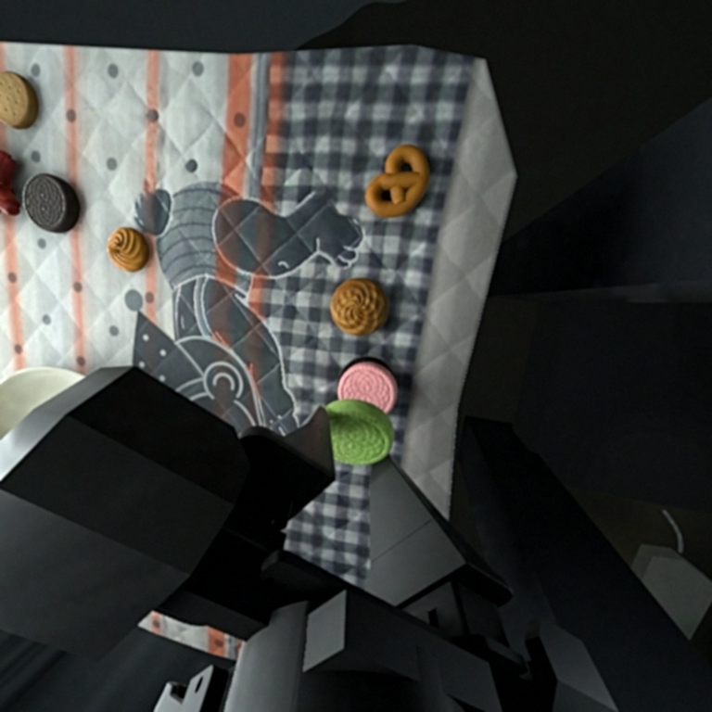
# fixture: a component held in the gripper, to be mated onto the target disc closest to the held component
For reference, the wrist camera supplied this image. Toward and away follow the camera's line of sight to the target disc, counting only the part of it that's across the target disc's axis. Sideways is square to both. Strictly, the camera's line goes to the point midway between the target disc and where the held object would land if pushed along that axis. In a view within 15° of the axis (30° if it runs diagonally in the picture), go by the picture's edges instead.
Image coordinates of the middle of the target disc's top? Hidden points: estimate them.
(366, 394)
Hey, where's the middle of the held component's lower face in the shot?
(355, 426)
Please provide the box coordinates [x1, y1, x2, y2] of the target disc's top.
[338, 365, 395, 421]
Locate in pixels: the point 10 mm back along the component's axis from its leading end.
(352, 441)
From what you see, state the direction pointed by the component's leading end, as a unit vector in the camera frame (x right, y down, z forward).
[0.15, -0.56, 0.81]
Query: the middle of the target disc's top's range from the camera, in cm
21.0 cm
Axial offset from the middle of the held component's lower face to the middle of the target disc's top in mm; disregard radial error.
40.3 mm
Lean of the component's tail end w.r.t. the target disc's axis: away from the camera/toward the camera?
Away
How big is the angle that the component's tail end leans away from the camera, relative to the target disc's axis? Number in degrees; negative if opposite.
+22.3
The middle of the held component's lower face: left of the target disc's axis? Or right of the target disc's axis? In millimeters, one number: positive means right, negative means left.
+2.9
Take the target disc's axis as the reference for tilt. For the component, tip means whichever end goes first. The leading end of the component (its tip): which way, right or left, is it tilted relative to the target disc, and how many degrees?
Left, 10.9°
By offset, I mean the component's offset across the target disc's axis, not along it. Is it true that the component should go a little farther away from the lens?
No
